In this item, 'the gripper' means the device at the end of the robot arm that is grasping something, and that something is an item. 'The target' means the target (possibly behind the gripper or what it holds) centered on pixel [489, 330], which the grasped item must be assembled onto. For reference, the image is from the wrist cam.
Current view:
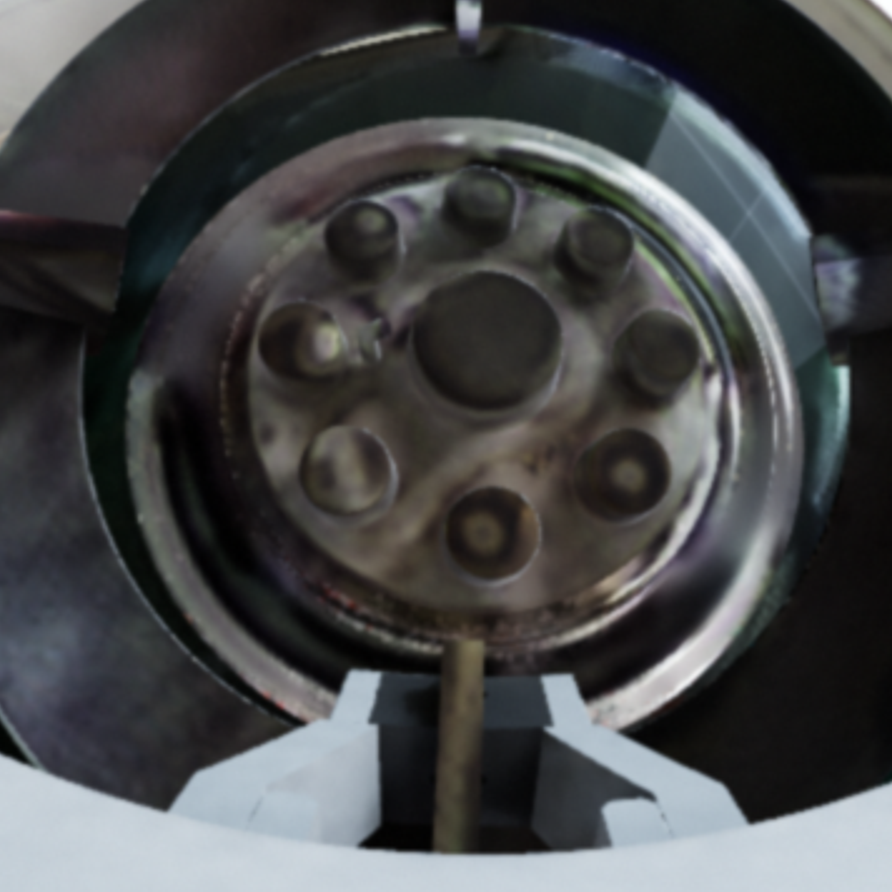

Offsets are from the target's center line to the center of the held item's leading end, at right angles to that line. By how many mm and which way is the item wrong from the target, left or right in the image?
4.6 mm left

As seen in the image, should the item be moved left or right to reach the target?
Right

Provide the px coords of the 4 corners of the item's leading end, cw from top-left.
(62, 346), (467, 27), (869, 359), (452, 828)

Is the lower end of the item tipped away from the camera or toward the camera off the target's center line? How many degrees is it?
Away, 7°

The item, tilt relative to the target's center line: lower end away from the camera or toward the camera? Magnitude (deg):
Away, 7°

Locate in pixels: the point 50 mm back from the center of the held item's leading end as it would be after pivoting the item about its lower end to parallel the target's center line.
(489, 212)

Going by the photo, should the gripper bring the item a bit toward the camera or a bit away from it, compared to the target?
A bit away from the camera, 13.8 mm.

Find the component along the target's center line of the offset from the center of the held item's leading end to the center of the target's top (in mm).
14.3 mm

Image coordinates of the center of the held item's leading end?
(467, 348)

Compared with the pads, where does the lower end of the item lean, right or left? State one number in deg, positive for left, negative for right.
0

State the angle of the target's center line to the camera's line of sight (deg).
29°

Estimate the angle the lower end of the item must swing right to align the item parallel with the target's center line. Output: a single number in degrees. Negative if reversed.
-2

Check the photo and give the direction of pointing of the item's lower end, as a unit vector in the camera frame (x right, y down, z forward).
[0.05, 0.28, 0.96]
